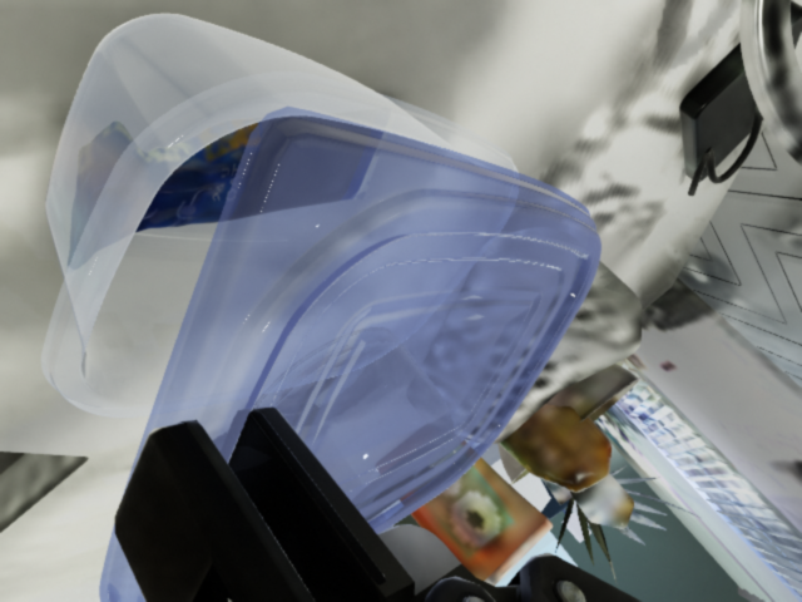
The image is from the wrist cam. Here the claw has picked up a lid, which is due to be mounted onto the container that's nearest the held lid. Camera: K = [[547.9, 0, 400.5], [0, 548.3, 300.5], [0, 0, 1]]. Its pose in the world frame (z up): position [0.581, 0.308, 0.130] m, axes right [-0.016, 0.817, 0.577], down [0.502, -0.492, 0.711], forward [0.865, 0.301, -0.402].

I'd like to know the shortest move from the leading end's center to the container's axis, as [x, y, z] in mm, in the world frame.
[6.9, 0.7, 0.0]

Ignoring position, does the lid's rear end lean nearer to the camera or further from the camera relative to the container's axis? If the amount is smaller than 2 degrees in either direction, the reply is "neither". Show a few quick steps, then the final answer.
If it were straight, the lid would be seen about 74° from end-on
It's seen about 68° from end-on
Its rear end leans 74 - 68 = 6° nearer to the camera, so its leading end points further from the camera
So: nearer

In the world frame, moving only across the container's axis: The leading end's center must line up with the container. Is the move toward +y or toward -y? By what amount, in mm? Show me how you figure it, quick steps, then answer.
Move to the right ≈ -1.1 mm, along [-0.26, 0.97, 0.00]
Move further from the camera ≈ 6.8 mm, along [0.97, 0.26, 0.00]
y: -1.1 × 0.97 + 6.8 × 0.26 = 0.7 mm
So: +y, 0.7 mm

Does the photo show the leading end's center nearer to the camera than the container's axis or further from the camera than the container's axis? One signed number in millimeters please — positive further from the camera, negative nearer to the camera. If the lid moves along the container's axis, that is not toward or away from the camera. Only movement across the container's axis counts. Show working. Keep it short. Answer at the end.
Leading end at (421, 383), container at (339, 283)
Gap along the axis ≈ 44.5 mm
Pushed straight on, it lands at (335, 272)
Its miss has a component of 10.9 px nearer to the camera
Scale that way ≈ 1.59 px/mm
Offset = 10.9 / 1.59 = 6.9 mm
So: -6.9

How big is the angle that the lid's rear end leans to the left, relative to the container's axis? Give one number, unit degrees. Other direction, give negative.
-12

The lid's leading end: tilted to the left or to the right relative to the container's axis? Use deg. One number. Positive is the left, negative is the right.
12

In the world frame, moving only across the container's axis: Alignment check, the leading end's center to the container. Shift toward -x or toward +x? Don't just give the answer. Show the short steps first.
Move to the right ≈ -1.1 mm, along [-0.26, 0.97, 0.00]
Move further from the camera ≈ 6.8 mm, along [0.97, 0.26, 0.00]
x: -1.1 × -0.26 + 6.8 × 0.97 = 6.9 mm
So: +x

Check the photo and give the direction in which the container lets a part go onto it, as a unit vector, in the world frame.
[0.00, 0.00, -1.00]

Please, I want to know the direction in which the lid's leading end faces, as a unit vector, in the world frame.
[0.16, -0.17, -0.97]
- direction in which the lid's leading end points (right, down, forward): [-0.70, -0.53, 0.48]
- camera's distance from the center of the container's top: 17.6 cm
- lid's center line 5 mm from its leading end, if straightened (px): (431, 397)
